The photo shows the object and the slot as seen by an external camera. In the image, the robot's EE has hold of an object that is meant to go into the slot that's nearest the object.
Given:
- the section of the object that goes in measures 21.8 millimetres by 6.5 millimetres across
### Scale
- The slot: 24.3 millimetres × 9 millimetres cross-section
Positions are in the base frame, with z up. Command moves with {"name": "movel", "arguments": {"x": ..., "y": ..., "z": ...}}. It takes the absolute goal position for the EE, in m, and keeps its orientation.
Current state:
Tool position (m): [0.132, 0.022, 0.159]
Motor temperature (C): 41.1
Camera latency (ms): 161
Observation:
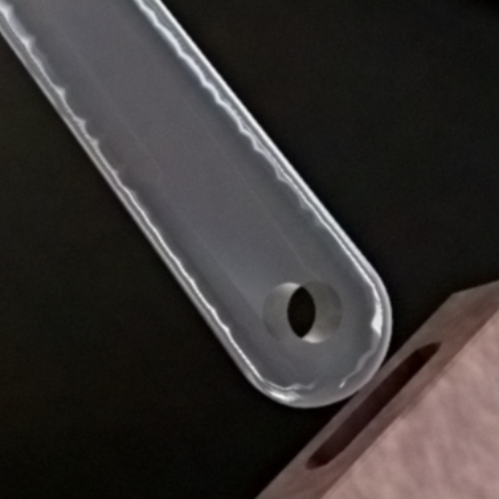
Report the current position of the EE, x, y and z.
[0.132, 0.022, 0.159]
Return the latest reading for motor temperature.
41.1 C
